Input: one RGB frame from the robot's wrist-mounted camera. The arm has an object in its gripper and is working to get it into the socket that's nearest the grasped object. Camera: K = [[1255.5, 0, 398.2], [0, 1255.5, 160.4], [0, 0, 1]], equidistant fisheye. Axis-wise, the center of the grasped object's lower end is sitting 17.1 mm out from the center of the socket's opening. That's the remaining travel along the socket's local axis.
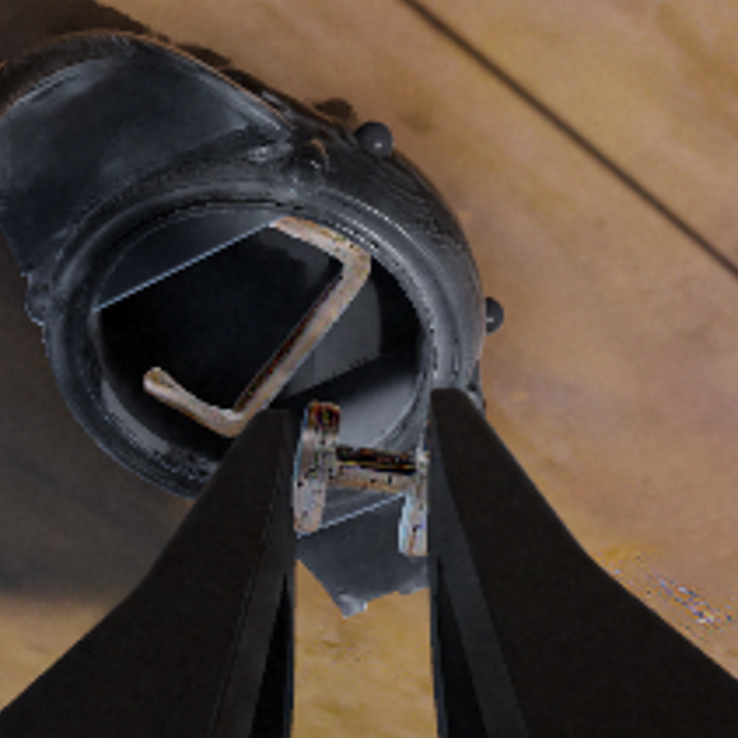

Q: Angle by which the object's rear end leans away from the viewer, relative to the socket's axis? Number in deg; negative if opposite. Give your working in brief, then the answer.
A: If it were straight, the object would be seen about 42° from end-on
It's seen about 35° from end-on
Its rear end leans 42 - 35 = 7° toward the viewer, so its leading end points away from the viewer
Answer: -7
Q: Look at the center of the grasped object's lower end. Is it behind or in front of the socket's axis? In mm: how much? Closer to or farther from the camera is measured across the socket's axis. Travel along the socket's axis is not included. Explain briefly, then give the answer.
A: Leading end at [369, 469], socket at [253, 359]
Gap along the axis ≈ 17.1 mm
Pushed straight in, it lands at [373, 360]
Its miss has a component of 11.9 px toward the viewer
Scale that way ≈ 7.63 px/mm
Offset = 11.9 / 7.63 = 1.6 mm
Answer: in front, 1.6 mm
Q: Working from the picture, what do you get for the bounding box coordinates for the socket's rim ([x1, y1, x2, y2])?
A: [86, 211, 426, 485]
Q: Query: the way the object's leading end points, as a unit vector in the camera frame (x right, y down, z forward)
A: [-0.03, -0.35, 0.94]
